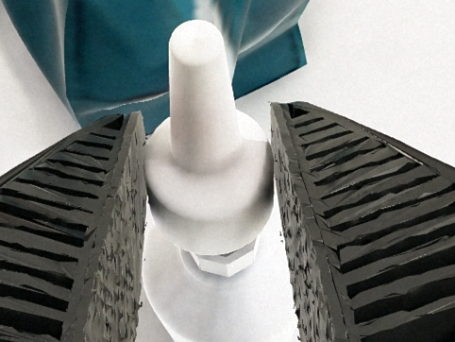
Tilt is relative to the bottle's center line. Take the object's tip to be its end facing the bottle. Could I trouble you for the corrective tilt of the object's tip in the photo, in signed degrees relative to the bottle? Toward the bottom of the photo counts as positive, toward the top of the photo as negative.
-9°

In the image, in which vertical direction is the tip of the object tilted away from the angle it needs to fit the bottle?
Down

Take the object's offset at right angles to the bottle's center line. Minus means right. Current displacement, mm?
0.9 mm

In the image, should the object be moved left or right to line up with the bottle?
Right

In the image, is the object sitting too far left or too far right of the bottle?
Left

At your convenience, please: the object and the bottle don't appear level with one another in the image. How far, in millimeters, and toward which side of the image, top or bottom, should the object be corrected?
Toward the top, 2.5 mm

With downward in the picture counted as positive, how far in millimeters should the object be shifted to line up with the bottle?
-2.5 mm

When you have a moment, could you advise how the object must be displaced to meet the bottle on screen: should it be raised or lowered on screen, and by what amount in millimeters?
Raised, 2.5 mm
